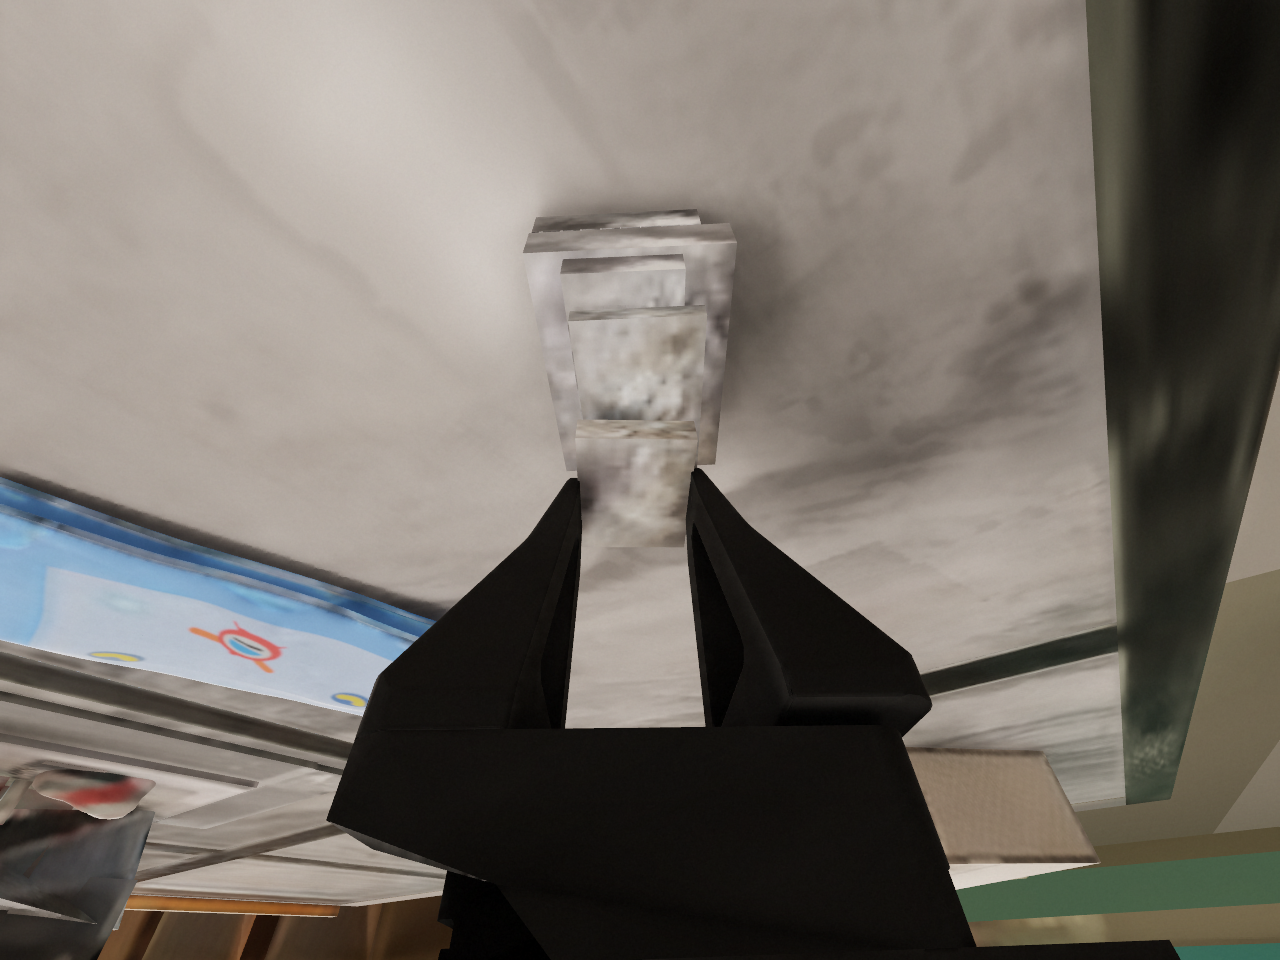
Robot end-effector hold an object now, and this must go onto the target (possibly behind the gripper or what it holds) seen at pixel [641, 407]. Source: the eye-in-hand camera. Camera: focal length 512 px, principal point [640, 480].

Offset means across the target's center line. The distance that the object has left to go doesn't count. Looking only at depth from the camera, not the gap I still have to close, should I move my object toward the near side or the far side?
Toward the near side.
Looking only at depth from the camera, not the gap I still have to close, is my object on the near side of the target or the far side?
It's on the far side.
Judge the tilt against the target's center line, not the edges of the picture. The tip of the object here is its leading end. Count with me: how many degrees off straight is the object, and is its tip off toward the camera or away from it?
7 degrees, away from the camera.
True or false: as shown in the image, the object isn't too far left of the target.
False
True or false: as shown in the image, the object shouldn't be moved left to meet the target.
True
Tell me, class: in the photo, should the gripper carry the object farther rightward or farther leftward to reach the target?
It should carry it farther rightward.
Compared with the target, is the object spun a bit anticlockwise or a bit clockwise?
clockwise
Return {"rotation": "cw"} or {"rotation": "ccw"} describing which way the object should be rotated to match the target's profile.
{"rotation": "ccw"}
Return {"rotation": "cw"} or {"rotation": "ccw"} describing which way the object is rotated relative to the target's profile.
{"rotation": "cw"}
